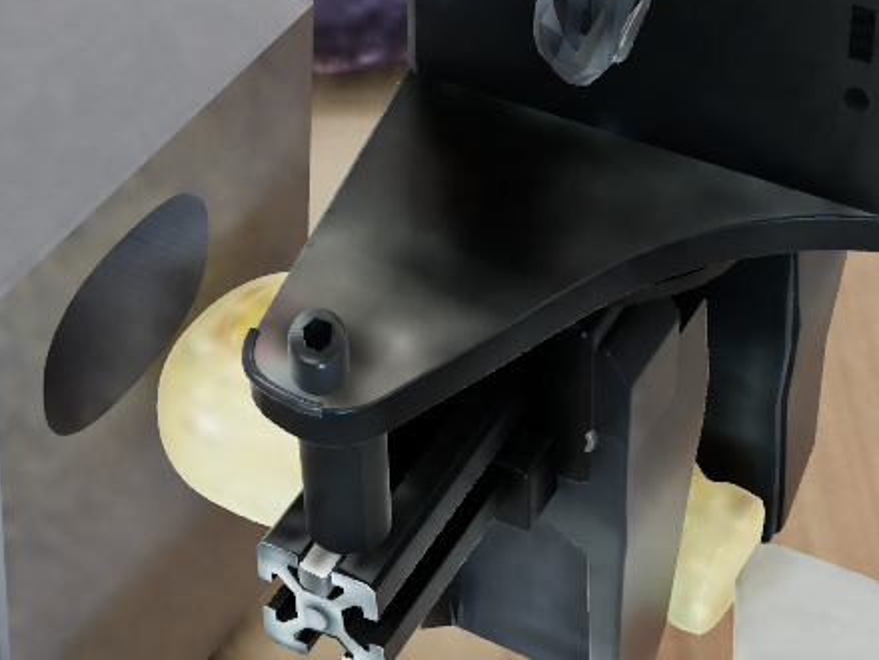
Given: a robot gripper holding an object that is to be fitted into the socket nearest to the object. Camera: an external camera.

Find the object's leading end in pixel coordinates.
(183, 347)
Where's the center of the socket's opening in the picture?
(128, 312)
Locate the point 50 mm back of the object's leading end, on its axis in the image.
(649, 550)
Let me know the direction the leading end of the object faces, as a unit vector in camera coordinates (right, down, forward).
[-0.89, -0.35, 0.28]
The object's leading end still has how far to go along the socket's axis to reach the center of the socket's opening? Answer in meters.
0.001 m
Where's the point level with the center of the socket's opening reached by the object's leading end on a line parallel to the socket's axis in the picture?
(171, 342)
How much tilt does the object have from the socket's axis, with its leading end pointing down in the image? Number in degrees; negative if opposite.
-1
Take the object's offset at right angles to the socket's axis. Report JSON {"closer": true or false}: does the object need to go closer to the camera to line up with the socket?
{"closer": true}
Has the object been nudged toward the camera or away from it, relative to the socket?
Away from it
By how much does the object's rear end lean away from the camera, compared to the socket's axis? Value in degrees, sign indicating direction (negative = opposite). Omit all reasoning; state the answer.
1
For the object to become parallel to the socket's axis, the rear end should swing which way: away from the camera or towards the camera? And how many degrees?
Towards, 1 deg
